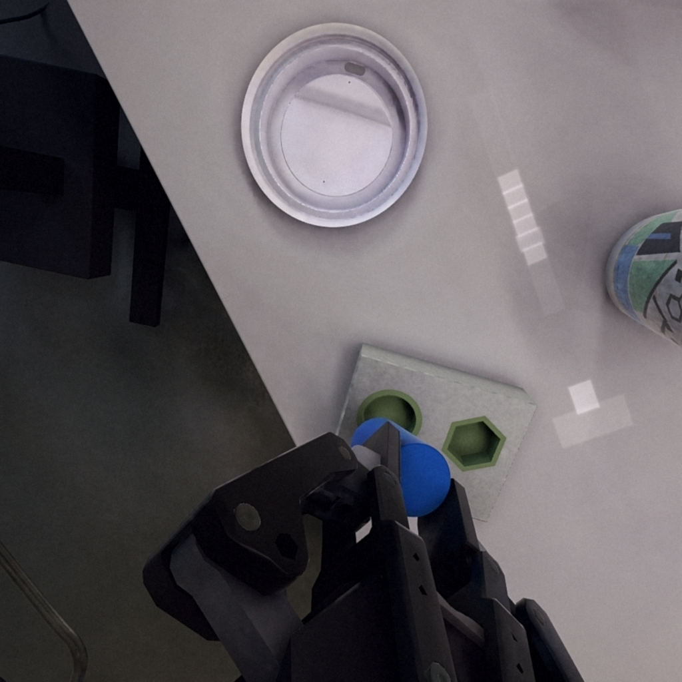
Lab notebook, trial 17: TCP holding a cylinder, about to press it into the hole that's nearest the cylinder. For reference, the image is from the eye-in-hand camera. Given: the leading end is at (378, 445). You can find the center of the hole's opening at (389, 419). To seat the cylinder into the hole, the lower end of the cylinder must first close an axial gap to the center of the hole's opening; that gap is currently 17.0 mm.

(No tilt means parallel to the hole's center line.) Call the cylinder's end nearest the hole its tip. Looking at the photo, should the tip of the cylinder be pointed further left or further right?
It should be pointed further right.
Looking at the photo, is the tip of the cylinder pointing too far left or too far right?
It's pointing too far left.
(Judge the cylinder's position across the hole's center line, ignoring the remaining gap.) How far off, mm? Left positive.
6.5 mm
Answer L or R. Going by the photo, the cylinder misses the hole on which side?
L
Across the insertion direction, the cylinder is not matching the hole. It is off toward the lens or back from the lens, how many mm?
Back from the lens, 6.5 mm.
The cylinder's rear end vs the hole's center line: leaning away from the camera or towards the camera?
Towards
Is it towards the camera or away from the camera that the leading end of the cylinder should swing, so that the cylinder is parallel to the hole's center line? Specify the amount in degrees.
Towards, 15°
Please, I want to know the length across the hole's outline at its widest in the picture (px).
54 px
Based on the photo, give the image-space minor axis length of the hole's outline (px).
48 px
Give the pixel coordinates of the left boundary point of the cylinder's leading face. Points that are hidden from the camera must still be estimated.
(350, 447)
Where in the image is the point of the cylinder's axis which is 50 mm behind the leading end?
(406, 472)
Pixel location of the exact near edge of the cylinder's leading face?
(375, 417)
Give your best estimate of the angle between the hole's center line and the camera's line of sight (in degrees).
25°
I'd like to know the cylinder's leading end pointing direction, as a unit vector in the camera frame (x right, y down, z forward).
[-0.16, 0.00, 0.99]
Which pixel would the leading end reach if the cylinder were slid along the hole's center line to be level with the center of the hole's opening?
(377, 430)
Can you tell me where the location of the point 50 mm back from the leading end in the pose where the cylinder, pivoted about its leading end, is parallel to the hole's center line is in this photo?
(378, 502)
